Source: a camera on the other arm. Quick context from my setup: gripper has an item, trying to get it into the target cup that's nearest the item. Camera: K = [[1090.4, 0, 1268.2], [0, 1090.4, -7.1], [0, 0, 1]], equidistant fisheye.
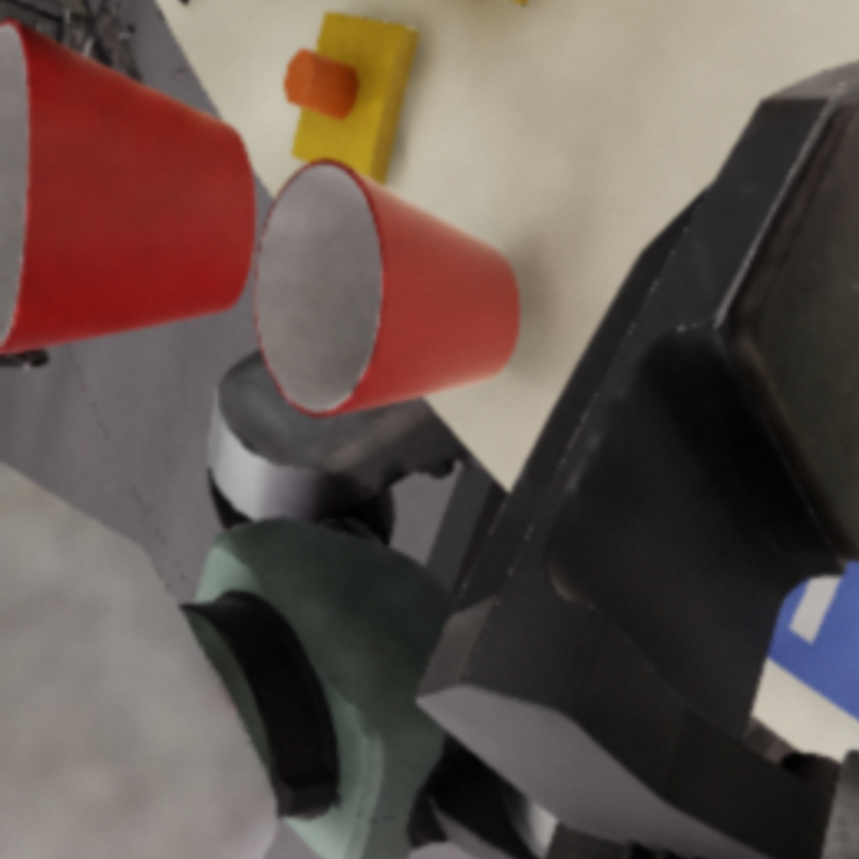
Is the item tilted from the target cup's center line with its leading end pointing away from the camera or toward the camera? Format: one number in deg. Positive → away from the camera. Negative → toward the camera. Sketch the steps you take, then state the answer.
If it were straight, the item would be seen about 61° from end-on
It's seen about 64° from end-on
Its rear end leans 64 - 61 = 3° away from the camera, so its leading end points toward the camera
Answer: -3
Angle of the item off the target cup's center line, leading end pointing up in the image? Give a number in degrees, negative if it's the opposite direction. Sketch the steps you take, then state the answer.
Leading end at [218, 216]
30 mm back along its center line: [86, 199]
If it were straight, that would be at [90, 183]
The difference has a component of 17.3 px down in the image
At about 5.89 px/mm, that's 17.3 / 5.89 = 2.9 mm
Its rear end leans asin(2.9 / 30) = 6° that way, so its leading end points up in the image
Answer: 6
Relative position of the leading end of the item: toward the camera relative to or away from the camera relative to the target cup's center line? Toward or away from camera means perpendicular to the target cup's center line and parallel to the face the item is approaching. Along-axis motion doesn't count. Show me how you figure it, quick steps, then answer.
Leading end at [218, 216], target cup at [313, 286]
Gap along the axis ≈ 29.9 mm
Pushed straight in, it lands at [332, 242]
Its miss has a component of 14.6 px toward the camera
Scale that way ≈ 2.5 px/mm
Offset = 14.6 / 2.5 = 5.8 mm
Answer: Toward
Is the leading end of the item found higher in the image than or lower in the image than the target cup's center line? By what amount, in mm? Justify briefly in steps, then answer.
Leading end at [218, 216], target cup at [313, 286]
Gap along the axis ≈ 29.9 mm
Pushed straight in, it lands at [332, 242]
Its miss has a component of 46.7 px up in the image
Scale that way ≈ 4.84 px/mm
Offset = 46.7 / 4.84 = 9.6 mm
Answer: Higher, 9.6 mm
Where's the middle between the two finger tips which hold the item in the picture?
[40, 204]
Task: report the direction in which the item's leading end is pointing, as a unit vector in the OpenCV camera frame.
[0.16, 0.22, 0.96]
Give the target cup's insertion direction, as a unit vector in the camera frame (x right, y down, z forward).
[0.11, 0.31, 0.94]
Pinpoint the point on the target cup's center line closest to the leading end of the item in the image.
[200, 265]
